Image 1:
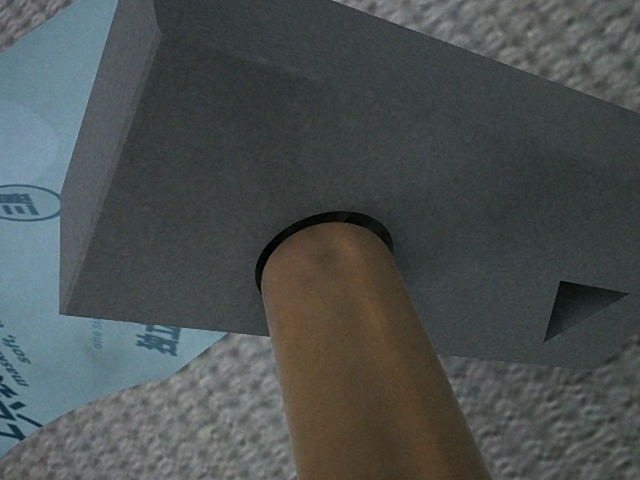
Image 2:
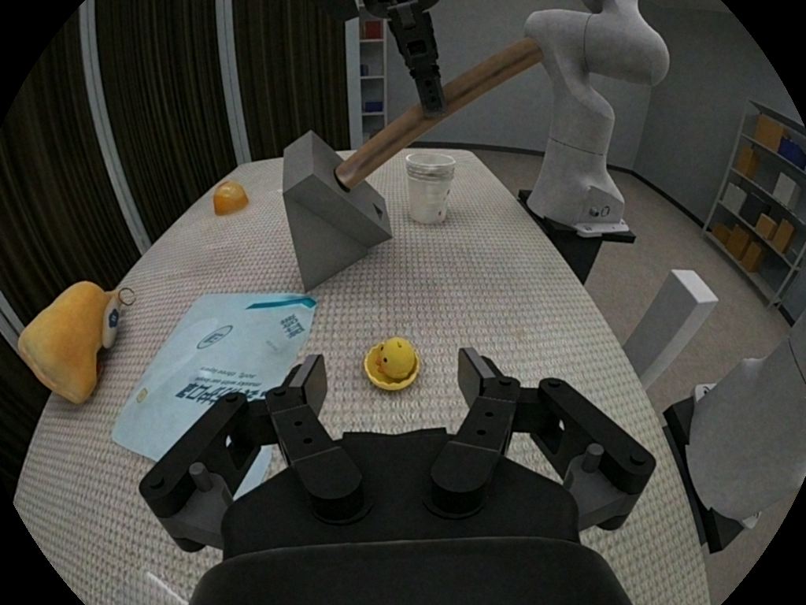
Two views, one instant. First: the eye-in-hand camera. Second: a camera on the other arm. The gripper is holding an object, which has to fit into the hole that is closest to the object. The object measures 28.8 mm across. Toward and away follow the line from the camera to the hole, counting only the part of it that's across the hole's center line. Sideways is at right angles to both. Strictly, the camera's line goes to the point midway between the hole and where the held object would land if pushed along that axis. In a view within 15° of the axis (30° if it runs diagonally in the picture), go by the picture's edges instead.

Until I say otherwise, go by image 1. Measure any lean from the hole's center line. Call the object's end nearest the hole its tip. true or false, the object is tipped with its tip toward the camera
false
